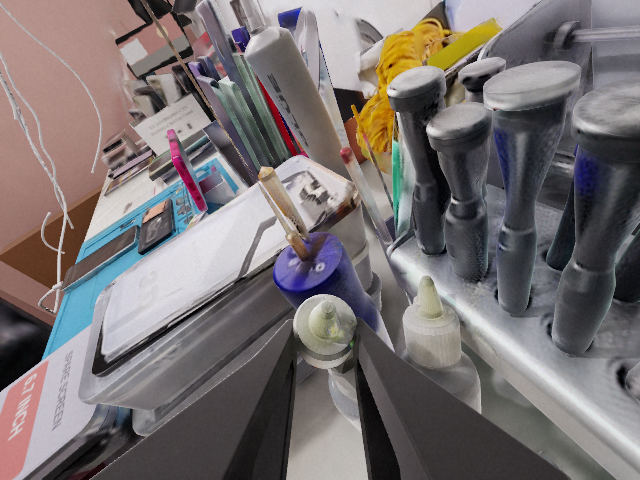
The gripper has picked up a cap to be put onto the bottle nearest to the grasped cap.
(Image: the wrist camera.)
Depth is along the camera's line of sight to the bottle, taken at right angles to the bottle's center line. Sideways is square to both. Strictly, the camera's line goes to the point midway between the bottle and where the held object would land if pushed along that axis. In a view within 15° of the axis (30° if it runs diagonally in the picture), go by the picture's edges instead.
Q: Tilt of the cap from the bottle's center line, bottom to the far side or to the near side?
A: far side
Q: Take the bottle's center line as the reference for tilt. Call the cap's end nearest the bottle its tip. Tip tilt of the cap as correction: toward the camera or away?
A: As correction, the tip should be tilted 25° toward the camera.
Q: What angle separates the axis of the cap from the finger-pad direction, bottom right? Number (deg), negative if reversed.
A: -1
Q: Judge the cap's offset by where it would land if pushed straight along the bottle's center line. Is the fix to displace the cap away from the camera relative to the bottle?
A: No
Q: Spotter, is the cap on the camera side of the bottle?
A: No
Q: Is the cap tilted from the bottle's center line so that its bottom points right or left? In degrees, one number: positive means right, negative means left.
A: -10
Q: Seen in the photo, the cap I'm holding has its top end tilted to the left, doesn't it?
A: No
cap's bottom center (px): (323, 339)
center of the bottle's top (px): (342, 356)
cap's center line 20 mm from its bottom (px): (324, 324)
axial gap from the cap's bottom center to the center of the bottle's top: 16.0 mm
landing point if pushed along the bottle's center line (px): (338, 355)
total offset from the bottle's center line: 2.1 mm
